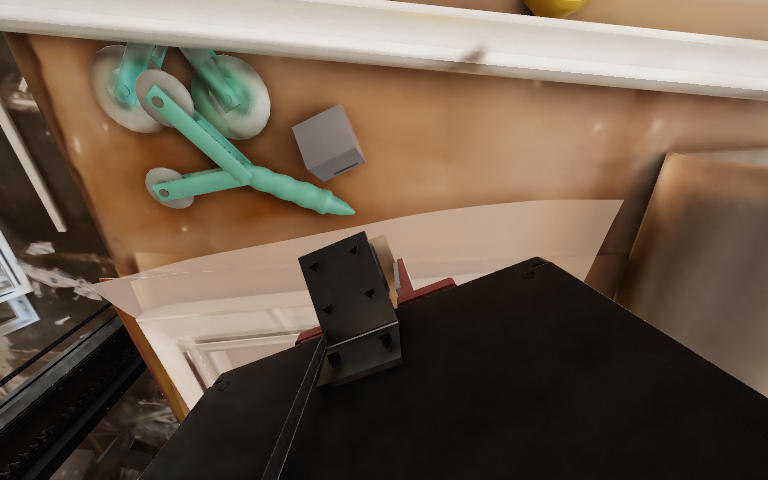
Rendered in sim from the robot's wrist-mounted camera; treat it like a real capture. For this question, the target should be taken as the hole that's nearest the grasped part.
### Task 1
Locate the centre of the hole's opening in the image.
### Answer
[345, 168]

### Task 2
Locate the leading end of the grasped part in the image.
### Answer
[372, 238]

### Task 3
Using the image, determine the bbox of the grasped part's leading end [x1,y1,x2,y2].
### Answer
[361, 233, 384, 243]

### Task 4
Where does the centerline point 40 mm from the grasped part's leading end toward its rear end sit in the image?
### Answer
[392, 290]

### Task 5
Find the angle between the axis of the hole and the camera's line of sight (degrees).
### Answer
66 deg

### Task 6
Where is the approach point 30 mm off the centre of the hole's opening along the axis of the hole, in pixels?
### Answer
[359, 205]

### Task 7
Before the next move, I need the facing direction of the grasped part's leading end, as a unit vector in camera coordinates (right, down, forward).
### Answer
[-0.36, -0.92, 0.14]

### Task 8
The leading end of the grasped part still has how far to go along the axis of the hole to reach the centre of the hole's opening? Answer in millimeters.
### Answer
55.8 mm

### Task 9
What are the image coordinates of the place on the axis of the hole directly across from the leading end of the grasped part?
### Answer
[371, 237]

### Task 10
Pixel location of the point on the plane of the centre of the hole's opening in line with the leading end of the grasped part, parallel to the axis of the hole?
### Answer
[346, 170]

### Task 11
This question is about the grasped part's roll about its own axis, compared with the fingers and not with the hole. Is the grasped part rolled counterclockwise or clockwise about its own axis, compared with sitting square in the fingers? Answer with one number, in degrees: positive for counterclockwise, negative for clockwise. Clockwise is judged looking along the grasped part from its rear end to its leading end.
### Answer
-5

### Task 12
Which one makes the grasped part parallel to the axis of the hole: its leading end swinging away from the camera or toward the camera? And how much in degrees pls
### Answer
0 deg

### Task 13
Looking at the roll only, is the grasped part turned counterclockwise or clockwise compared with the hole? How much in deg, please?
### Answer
Clockwise, 7 deg
